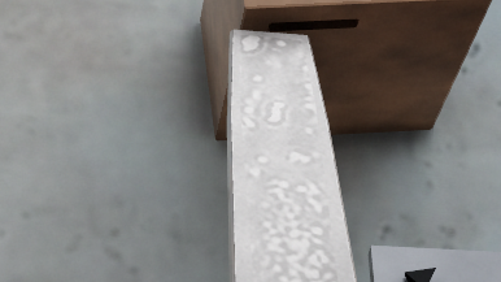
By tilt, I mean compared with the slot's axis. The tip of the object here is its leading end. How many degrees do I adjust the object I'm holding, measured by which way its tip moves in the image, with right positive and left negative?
-1.5°
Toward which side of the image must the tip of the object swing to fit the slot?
Left
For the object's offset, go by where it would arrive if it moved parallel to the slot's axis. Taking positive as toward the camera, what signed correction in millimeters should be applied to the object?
-3.8 mm
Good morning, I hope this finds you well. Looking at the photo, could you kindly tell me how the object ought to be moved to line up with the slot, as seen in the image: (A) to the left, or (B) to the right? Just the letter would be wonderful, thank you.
B
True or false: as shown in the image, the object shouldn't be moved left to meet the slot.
True
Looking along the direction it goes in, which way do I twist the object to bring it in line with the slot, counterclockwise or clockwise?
Twist it 3.6° counterclockwise.
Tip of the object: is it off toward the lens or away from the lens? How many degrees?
Away from the lens, 18.0°
